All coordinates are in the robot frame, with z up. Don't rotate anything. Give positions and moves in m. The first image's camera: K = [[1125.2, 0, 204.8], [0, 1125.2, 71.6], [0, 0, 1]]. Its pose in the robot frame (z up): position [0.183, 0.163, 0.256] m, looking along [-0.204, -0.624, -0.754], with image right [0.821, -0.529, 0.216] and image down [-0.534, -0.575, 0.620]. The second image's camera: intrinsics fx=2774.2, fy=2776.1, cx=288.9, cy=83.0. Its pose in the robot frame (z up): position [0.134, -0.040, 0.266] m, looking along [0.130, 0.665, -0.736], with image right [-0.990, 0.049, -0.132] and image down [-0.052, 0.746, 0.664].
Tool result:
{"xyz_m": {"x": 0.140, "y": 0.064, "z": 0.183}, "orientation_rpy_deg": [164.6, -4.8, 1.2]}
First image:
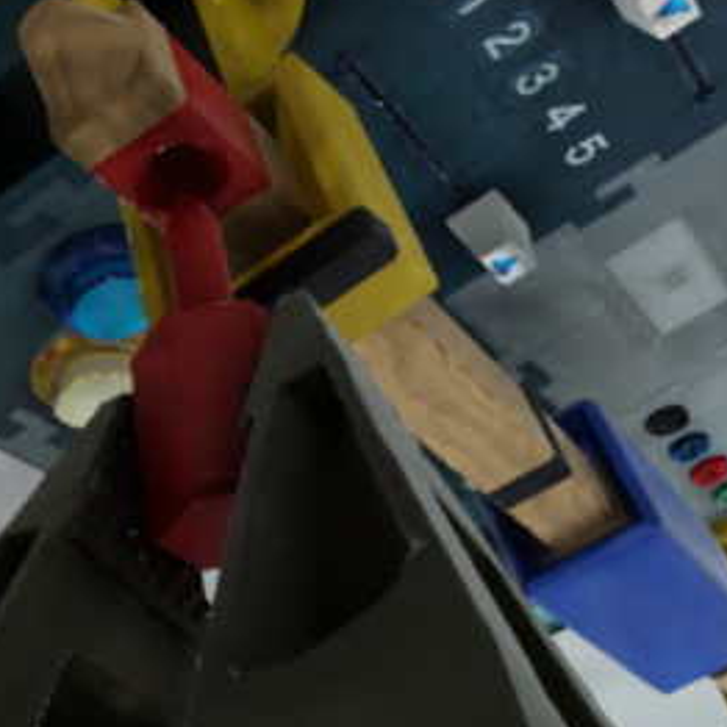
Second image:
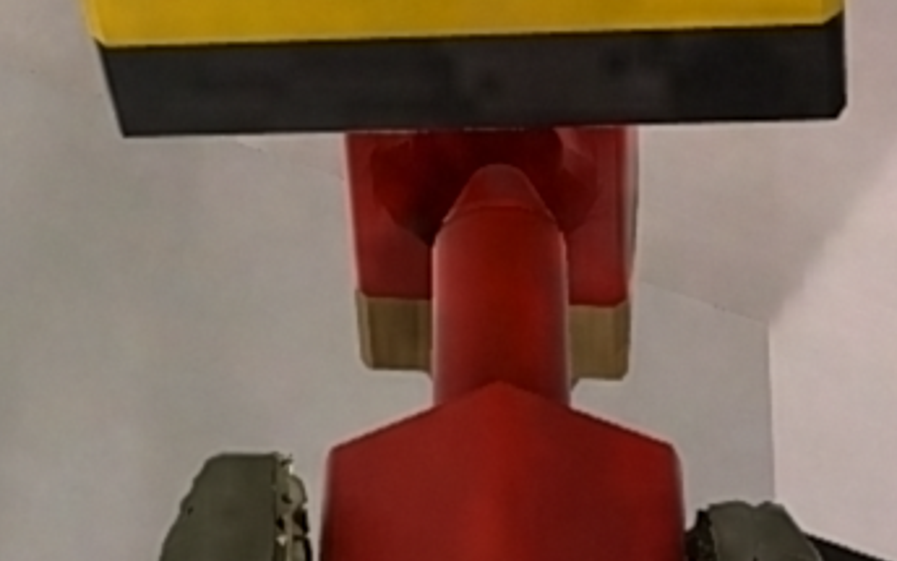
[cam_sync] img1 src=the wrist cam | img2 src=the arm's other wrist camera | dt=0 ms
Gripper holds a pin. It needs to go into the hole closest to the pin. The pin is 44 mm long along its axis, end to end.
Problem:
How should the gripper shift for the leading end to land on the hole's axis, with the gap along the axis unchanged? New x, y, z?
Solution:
{"x": 0.141, "y": 0.066, "z": 0.183}
